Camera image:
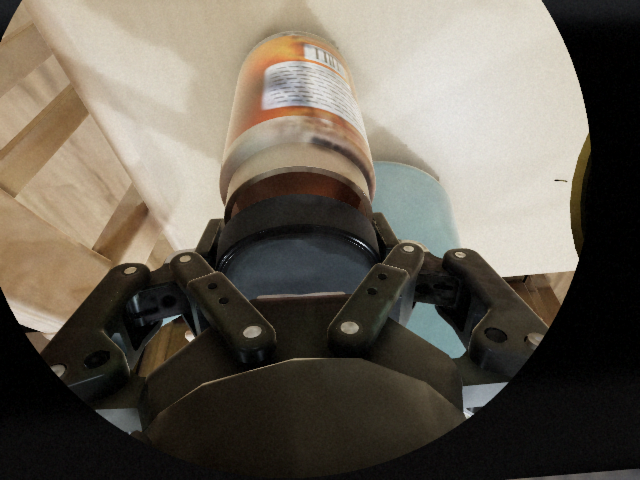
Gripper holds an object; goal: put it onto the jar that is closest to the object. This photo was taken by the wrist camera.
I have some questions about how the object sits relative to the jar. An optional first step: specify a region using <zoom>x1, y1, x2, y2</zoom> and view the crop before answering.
<zoom>160, 110, 410, 360</zoom>
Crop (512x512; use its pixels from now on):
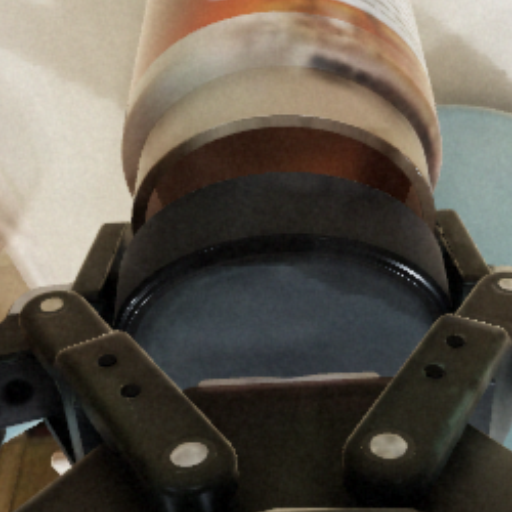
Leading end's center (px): (284, 289)
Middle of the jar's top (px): (285, 235)
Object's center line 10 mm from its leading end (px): (285, 324)
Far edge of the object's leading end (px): (286, 375)
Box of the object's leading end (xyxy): [119, 170, 442, 375]
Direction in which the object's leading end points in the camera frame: [-0.07, -0.76, 0.64]
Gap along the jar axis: 3.1 mm
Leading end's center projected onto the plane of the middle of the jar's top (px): (283, 279)
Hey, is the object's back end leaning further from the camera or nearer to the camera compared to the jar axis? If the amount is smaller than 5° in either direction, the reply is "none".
none
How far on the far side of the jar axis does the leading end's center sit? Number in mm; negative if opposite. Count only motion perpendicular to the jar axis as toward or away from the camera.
15.0
